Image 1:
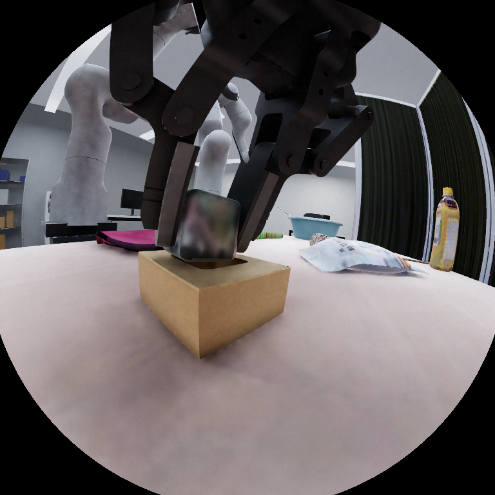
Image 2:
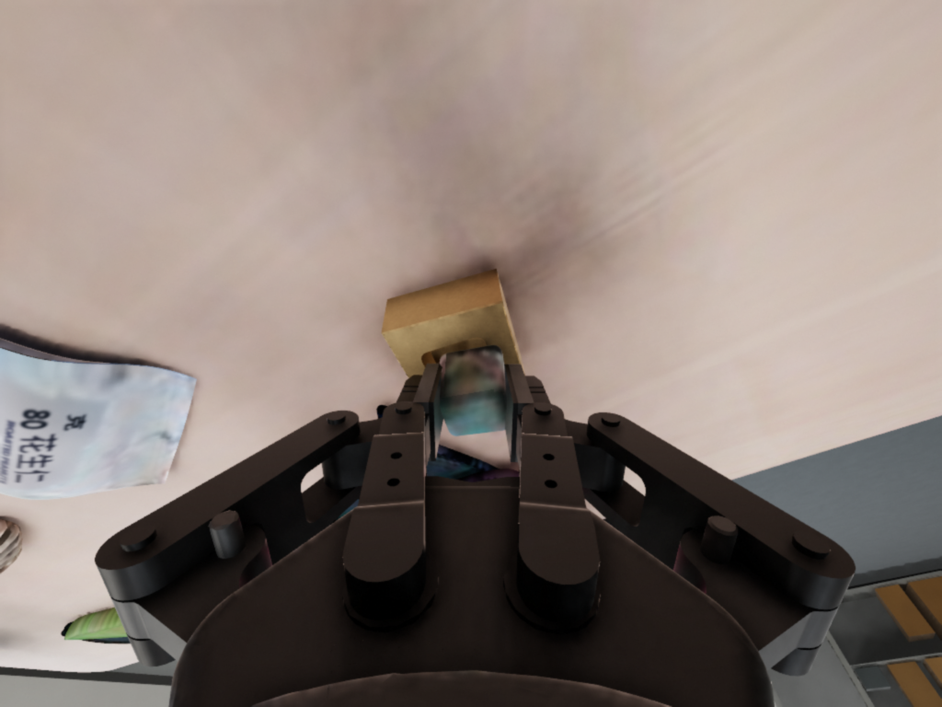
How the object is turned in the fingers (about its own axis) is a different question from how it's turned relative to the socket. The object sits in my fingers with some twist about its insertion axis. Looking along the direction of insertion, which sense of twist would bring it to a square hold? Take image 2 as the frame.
Clockwise

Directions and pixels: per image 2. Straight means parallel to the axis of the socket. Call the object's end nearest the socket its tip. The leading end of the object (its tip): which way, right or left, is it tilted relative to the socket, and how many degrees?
Right, 4°

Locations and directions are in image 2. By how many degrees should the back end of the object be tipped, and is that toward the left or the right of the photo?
4°, toward the right.

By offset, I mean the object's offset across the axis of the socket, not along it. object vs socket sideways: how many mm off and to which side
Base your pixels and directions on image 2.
6 mm, right

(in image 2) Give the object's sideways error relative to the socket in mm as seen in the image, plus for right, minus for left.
+6 mm

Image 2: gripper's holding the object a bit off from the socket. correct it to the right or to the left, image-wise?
to the left

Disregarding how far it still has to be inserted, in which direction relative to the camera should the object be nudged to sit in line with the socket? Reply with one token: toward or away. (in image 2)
away

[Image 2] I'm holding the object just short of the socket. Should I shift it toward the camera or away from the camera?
I should shift it away from the camera.

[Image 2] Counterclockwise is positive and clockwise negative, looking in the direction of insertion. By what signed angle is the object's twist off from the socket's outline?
-5°

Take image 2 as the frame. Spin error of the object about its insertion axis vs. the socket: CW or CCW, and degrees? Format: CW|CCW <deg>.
CW 5

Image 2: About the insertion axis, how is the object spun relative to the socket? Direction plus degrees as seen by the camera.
CW 5°
